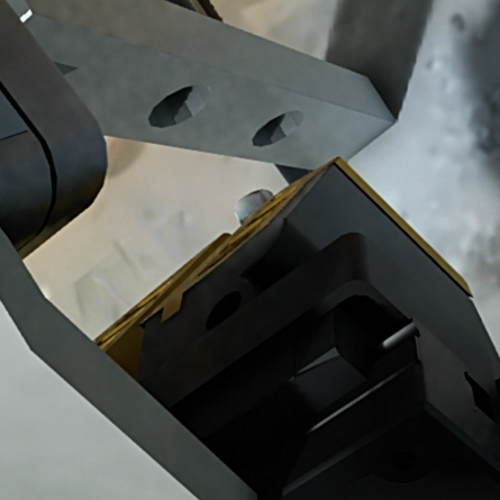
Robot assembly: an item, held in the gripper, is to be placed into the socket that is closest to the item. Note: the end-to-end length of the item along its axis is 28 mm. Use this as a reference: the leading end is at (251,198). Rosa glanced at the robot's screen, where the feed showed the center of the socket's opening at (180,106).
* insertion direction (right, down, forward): [-0.51, -0.80, 0.32]
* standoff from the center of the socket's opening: 25.0 mm
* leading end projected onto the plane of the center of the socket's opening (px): (192,98)
